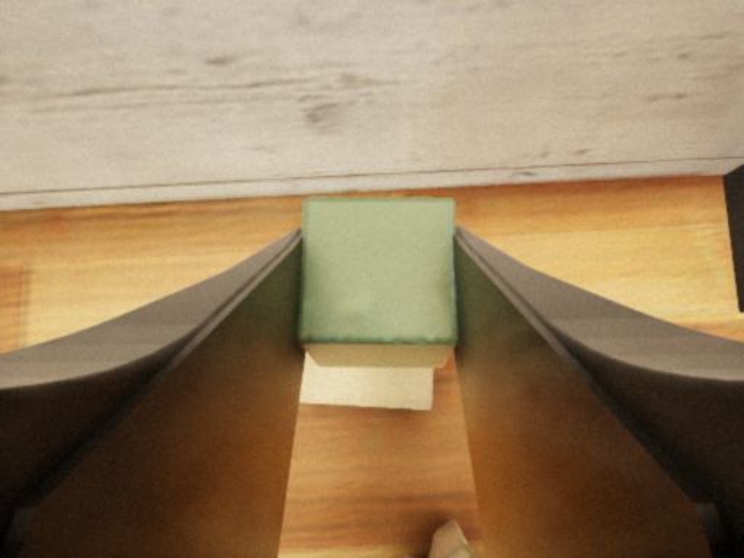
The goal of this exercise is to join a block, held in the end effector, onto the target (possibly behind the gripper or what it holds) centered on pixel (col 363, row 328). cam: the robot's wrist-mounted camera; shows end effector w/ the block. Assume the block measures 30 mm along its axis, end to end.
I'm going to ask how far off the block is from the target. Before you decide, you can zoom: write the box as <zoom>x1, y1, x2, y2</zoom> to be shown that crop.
<zoom>230, 230, 550, 550</zoom>
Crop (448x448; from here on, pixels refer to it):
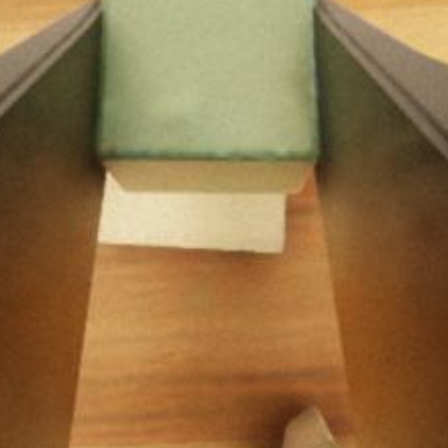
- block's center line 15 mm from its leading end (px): (211, 82)
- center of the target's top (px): (187, 138)

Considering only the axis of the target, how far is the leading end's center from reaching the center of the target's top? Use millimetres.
Unclear when looking along the axis: probably 27 to 45 mm. A side view would help.

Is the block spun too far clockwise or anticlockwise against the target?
anticlockwise
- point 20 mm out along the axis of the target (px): (182, 128)
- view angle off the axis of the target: 6 degrees

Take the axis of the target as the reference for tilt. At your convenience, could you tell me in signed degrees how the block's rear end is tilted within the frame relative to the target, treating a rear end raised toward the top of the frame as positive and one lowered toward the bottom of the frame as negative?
+7°

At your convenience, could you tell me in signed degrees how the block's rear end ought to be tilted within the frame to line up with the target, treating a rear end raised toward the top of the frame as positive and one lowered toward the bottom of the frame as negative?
-7°
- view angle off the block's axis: 14 degrees

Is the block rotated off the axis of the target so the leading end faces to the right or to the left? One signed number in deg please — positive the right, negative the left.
1
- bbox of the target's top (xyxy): [77, 30, 292, 252]

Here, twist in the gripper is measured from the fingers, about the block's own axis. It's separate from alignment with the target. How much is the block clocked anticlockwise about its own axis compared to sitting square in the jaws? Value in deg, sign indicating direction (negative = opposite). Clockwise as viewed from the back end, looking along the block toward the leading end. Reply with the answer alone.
-1
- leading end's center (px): (212, 107)
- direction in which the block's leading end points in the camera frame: [0.03, 0.29, 0.96]

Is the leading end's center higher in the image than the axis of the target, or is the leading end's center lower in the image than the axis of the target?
higher

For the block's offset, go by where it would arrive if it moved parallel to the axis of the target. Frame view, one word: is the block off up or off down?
up
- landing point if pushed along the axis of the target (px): (213, 126)
